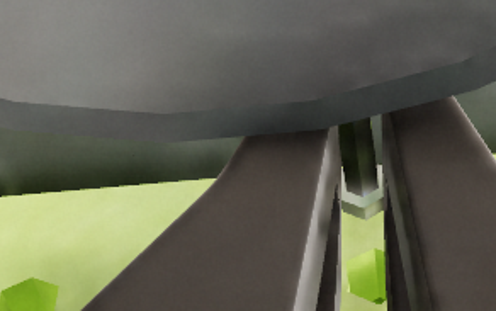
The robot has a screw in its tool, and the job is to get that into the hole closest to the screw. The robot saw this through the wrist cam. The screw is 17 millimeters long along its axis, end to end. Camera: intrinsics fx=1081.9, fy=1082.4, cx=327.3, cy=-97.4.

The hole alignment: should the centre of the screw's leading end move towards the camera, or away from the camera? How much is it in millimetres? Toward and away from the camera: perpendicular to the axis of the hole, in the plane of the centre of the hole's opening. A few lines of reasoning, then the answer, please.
Leading end at (364, 199), hole at (376, 275)
Gap along the axis ≈ 9.8 mm
Pushed straight in, it lands at (370, 253)
Its miss has a component of 23.4 px away from the camera
Scale that way ≈ 7.75 px/mm
Offset = 23.4 / 7.75 = 3.0 mm
So: towards, 3.0 mm
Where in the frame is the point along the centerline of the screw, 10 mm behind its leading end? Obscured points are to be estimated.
(355, 138)
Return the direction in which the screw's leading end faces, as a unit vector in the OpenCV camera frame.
[0.11, 0.79, 0.60]
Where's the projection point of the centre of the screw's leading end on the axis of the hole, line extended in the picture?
(370, 222)
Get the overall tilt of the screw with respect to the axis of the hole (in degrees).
1 deg
